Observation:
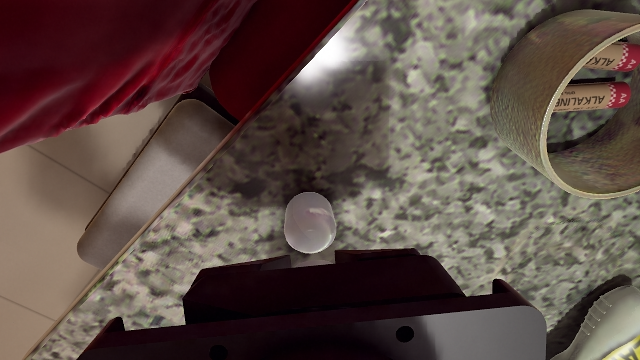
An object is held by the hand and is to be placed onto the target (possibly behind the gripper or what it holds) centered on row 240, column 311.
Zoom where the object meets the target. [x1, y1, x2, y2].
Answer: [270, 210, 370, 310]
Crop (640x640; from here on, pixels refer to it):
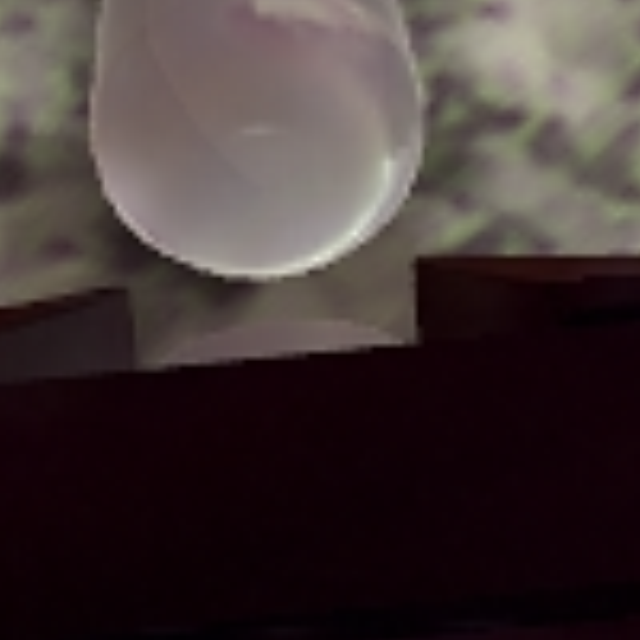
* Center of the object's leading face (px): (282, 389)
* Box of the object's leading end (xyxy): [131, 312, 430, 459]
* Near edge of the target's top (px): (256, 108)
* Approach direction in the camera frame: [-0.07, -0.46, 0.89]
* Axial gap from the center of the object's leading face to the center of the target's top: 25.5 mm
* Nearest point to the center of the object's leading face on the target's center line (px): (281, 391)
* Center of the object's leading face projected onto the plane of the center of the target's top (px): (265, 190)

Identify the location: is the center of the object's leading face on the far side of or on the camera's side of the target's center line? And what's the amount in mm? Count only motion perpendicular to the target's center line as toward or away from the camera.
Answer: Camera's side, 0.2 mm

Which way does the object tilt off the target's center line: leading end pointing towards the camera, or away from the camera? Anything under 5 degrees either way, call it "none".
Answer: Towards
